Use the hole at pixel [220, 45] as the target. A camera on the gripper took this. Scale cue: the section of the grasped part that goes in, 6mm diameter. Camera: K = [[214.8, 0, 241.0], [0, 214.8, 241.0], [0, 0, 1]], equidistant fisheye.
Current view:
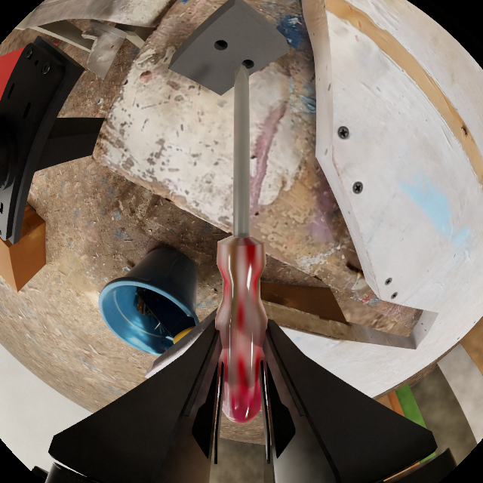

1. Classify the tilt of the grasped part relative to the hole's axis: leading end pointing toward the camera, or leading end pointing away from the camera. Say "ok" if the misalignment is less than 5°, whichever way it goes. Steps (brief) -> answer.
If it were straight, the grasped part would be seen about 37° from end-on
It's seen about 51° from end-on
Its back end leans 51 - 37 = 14° away from the camera, so its leading end points toward the camera
Final answer: toward
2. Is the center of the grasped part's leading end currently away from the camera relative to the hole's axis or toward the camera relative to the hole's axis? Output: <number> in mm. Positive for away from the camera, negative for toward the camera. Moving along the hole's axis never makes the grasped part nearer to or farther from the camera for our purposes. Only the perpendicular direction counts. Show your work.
Leading end at (241, 65), hole at (220, 45)
Gap along the axis ≈ 20.4 mm
Pushed straight in, it lands at (241, 43)
Its miss has a component of 2.4 px toward the camera
Scale that way ≈ 1.57 px/mm
Offset = 2.4 / 1.57 = 1.5 mm
Final answer: -1.5
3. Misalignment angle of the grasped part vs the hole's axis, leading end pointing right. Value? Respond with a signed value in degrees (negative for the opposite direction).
0
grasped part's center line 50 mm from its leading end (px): (241, 176)
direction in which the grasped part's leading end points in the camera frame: [0.00, -0.99, -0.14]
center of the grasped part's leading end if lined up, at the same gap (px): (218, 67)
